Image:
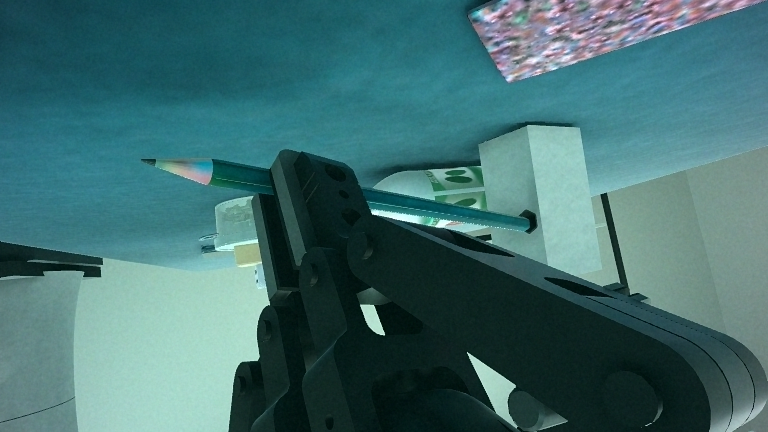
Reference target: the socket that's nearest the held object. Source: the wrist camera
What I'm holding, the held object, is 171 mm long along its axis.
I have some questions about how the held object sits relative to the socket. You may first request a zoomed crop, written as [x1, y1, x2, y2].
[450, 170, 550, 270]
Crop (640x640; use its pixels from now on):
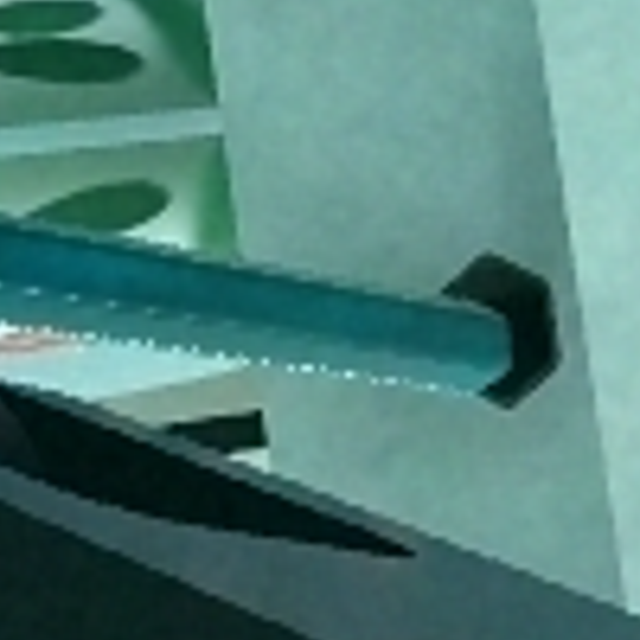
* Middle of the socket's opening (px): x=496, y=330
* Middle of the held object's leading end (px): x=473, y=348
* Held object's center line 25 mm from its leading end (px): x=290, y=318
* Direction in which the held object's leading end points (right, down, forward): [0.74, 0.10, 0.66]
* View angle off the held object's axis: 30°
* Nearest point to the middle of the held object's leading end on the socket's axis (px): x=448, y=336
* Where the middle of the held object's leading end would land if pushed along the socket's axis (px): x=521, y=342
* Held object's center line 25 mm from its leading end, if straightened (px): x=239, y=377
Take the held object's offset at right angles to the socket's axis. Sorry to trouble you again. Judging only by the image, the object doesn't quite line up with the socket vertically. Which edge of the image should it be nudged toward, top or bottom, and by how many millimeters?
Top, 1 mm
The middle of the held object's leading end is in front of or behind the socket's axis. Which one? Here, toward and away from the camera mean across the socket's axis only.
In front
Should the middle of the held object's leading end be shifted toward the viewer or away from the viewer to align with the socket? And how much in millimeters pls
Away, 2 mm
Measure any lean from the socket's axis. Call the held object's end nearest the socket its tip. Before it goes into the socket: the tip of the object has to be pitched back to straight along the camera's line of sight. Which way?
Toward the lens
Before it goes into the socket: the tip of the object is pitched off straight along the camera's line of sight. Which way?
Away from the lens
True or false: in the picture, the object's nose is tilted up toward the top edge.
False
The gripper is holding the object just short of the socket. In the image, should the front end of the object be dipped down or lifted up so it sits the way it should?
up
